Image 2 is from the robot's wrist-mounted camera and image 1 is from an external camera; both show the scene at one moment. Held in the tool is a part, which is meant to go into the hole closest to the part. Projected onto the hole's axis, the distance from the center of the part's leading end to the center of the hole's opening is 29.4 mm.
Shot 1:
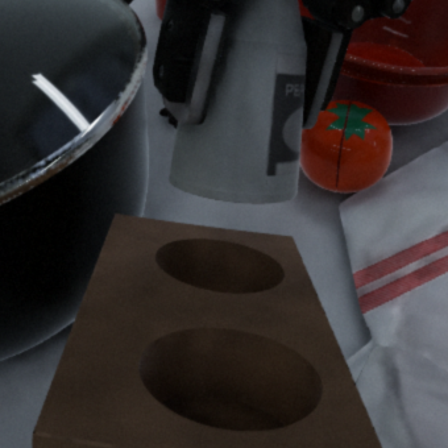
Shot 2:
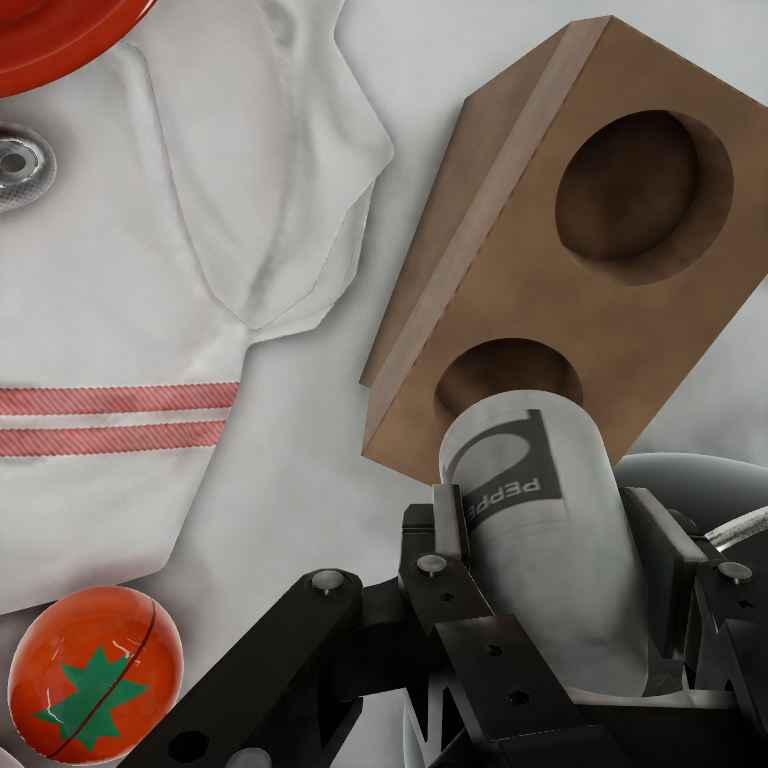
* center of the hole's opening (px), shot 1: (220, 263)
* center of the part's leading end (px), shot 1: (232, 186)
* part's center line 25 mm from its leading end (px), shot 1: (241, 115)
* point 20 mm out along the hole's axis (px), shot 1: (228, 212)
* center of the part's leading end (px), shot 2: (519, 458)
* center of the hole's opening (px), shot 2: (507, 406)
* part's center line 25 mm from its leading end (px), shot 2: (534, 520)
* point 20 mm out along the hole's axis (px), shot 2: (515, 439)
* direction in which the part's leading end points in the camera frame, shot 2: [0.04, -0.51, 0.86]
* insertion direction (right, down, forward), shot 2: [0.05, -0.45, 0.89]
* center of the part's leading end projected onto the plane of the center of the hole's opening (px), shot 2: (507, 406)
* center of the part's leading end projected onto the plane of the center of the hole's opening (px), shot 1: (220, 263)

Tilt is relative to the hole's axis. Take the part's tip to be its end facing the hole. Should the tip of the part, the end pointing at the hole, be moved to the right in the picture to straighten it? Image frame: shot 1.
No

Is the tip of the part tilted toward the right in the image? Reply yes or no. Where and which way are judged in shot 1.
yes

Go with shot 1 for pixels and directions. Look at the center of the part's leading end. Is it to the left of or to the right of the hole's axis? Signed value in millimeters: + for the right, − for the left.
0.0

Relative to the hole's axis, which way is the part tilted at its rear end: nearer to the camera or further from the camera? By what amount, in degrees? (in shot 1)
further, 3 deg

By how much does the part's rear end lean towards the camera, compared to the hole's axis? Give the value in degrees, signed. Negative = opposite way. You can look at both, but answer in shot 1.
-3
